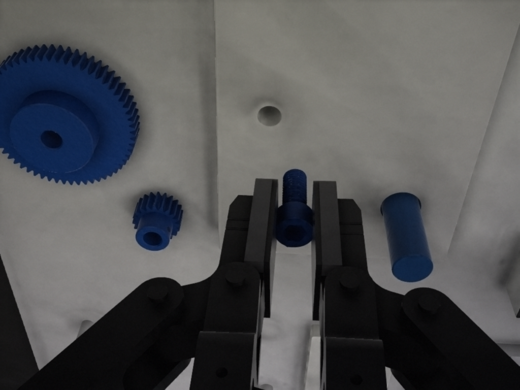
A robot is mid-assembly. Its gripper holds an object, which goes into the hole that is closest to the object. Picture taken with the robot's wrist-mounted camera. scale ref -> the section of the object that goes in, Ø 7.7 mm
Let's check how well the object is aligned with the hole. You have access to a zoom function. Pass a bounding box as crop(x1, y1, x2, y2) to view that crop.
crop(180, 30, 380, 230)
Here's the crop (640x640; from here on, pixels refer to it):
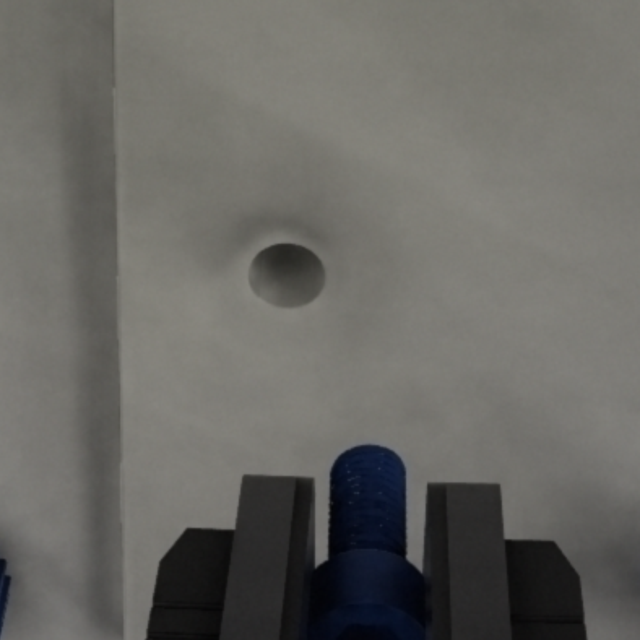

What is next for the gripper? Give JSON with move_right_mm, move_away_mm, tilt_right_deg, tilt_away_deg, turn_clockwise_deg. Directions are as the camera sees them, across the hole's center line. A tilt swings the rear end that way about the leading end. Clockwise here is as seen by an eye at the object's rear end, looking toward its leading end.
{"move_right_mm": -9.8, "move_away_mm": 2.9, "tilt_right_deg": 0, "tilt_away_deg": -1, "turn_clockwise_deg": 0}

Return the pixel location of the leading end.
x=367, y=472

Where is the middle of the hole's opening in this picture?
x=286, y=277

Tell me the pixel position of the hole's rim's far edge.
x=285, y=309

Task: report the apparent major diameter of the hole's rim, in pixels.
75 px

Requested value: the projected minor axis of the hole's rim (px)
63 px

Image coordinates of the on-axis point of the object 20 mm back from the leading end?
x=367, y=603

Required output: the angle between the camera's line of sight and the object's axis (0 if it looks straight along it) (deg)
39°

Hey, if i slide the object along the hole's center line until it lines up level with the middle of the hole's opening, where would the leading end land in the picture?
x=369, y=259

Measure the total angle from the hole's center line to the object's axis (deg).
1°
